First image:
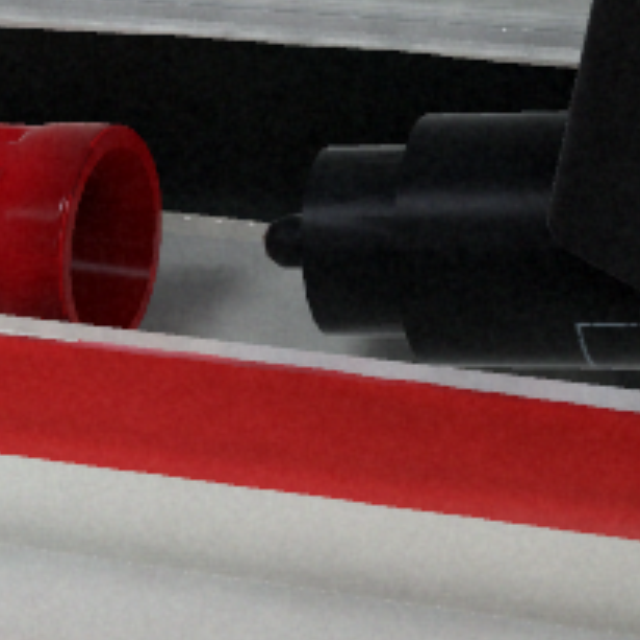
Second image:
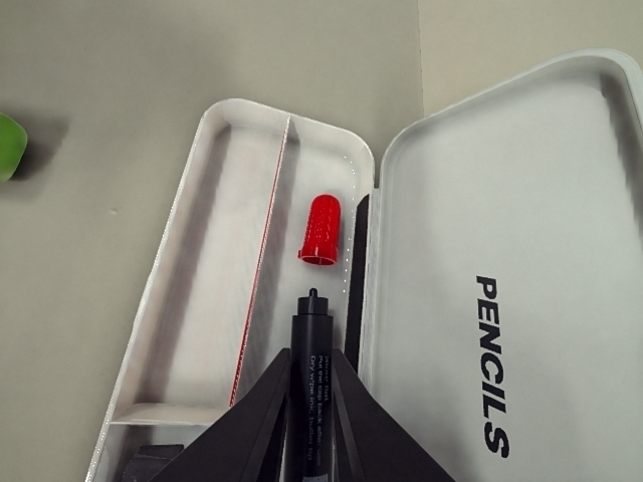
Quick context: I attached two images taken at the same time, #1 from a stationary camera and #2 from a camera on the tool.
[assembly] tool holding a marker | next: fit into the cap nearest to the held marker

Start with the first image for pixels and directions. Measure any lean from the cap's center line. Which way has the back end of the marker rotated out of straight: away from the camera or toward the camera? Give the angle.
Away from the camera, 3.3°
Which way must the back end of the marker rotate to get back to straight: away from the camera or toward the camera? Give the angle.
Toward the camera, 3.3°
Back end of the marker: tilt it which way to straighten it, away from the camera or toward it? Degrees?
Toward the camera, 3.3°
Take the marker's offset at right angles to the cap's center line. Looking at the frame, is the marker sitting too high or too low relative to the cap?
Too high
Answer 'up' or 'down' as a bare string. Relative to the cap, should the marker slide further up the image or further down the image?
down
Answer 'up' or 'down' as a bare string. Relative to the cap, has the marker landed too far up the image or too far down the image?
up
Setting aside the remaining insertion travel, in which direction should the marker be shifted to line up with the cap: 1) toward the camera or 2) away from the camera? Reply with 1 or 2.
2
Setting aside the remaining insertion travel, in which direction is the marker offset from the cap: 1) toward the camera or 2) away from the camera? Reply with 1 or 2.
1
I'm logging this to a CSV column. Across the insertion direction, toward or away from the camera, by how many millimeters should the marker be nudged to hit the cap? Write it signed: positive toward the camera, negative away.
-1.9
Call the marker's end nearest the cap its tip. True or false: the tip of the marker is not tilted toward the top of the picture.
True
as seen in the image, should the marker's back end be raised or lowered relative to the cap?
it should be lowered.
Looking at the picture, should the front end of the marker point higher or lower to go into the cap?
higher
